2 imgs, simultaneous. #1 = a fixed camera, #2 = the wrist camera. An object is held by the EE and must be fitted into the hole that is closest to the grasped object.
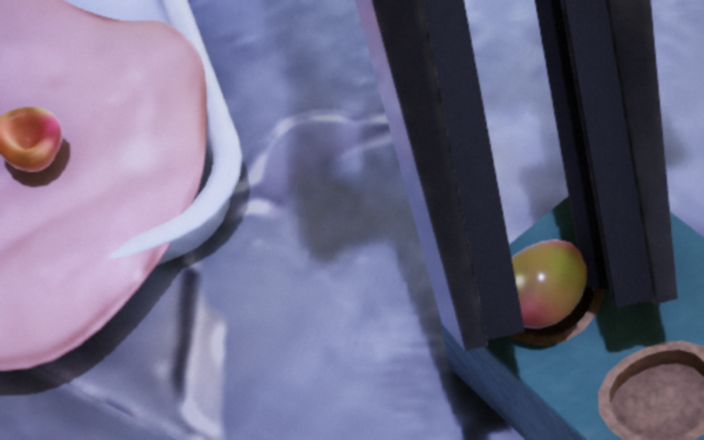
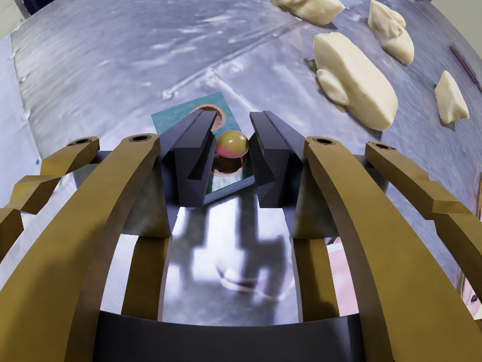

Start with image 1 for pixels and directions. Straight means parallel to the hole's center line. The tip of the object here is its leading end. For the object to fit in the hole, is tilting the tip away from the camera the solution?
No
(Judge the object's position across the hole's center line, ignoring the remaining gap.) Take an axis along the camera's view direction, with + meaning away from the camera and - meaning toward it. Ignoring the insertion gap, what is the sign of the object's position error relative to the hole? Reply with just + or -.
-
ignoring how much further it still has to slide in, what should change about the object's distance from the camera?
make it farther
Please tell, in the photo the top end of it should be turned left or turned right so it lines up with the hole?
right
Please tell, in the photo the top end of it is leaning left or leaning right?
left
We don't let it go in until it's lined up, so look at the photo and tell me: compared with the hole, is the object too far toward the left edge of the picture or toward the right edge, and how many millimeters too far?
Toward the left edge, 0.8 mm
